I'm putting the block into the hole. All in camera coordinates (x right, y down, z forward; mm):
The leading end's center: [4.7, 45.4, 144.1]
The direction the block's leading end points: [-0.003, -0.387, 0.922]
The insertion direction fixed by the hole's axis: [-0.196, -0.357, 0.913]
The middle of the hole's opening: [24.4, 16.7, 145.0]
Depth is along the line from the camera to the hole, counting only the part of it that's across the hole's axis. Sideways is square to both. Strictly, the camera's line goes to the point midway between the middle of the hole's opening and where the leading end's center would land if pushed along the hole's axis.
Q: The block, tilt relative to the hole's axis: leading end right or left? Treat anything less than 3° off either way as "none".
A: Right
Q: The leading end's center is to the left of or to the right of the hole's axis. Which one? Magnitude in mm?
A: Left, 30.7 mm
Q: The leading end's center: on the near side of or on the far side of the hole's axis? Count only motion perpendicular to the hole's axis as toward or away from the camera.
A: Far side
